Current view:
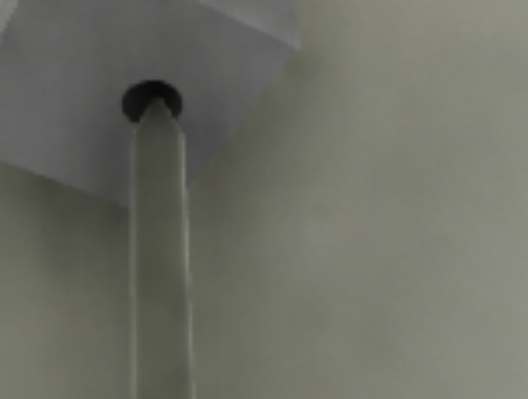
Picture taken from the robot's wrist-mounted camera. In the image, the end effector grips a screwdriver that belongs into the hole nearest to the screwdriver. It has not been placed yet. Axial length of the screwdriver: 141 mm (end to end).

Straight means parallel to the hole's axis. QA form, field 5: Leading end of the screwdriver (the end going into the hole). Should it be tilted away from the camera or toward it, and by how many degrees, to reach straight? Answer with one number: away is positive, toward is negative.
4°
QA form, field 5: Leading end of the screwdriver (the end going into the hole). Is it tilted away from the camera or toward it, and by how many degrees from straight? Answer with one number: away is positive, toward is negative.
-4°
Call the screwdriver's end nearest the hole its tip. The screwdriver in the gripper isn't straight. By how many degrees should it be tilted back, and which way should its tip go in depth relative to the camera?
4°, tip away from the camera
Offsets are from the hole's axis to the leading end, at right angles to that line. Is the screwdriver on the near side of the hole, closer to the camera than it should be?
Yes
